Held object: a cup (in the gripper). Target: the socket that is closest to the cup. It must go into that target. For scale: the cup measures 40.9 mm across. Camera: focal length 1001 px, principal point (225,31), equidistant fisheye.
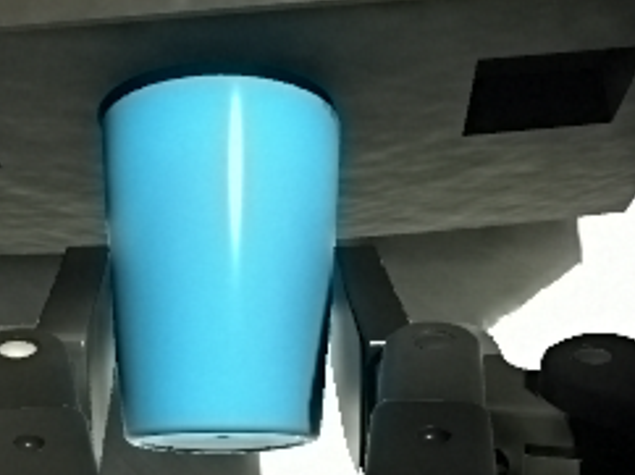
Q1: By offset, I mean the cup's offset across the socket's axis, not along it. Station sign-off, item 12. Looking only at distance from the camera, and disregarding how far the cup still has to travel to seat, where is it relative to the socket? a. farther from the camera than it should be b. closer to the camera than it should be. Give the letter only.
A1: b
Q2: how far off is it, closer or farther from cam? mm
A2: closer, 2.3 mm
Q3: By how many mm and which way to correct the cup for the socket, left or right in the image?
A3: 0.7 mm left
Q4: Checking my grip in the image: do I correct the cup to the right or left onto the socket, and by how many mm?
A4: Left, 0.7 mm
